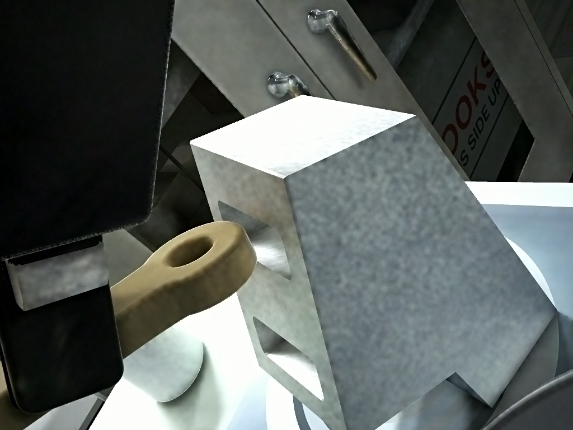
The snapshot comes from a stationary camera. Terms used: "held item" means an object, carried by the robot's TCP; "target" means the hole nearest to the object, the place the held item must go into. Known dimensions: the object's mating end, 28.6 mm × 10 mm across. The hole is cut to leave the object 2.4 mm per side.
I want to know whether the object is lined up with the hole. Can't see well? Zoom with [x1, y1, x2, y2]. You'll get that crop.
[110, 110, 350, 350]
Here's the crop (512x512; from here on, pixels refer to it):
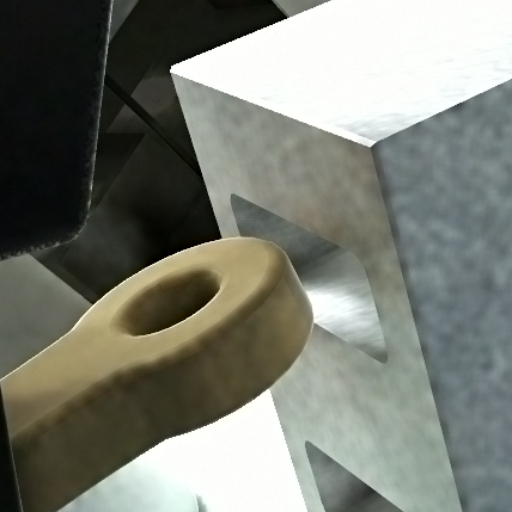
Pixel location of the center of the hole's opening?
[304, 274]
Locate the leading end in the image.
[286, 268]
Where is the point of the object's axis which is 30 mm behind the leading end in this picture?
[73, 412]
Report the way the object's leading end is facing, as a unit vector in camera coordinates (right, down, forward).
[0.77, -0.52, 0.37]
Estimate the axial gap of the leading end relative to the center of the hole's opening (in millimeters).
2.7 mm
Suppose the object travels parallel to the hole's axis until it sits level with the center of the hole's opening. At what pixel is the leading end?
[305, 259]
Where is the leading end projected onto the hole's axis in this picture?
[285, 283]
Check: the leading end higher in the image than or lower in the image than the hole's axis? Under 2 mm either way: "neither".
neither
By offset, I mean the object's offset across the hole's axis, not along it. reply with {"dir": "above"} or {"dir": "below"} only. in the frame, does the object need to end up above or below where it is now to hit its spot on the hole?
{"dir": "below"}
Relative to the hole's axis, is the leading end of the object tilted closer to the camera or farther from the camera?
closer
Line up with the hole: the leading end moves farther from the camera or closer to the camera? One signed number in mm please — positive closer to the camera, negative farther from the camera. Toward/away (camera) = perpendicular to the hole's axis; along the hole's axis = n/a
-2.7
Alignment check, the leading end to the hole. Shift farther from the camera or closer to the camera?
farther
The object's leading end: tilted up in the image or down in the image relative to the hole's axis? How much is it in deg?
up, 7 degrees
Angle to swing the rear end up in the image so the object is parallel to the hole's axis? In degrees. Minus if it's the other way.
7
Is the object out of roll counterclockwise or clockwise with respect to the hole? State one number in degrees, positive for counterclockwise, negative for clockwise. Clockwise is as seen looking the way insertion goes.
5
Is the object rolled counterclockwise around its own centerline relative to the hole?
yes
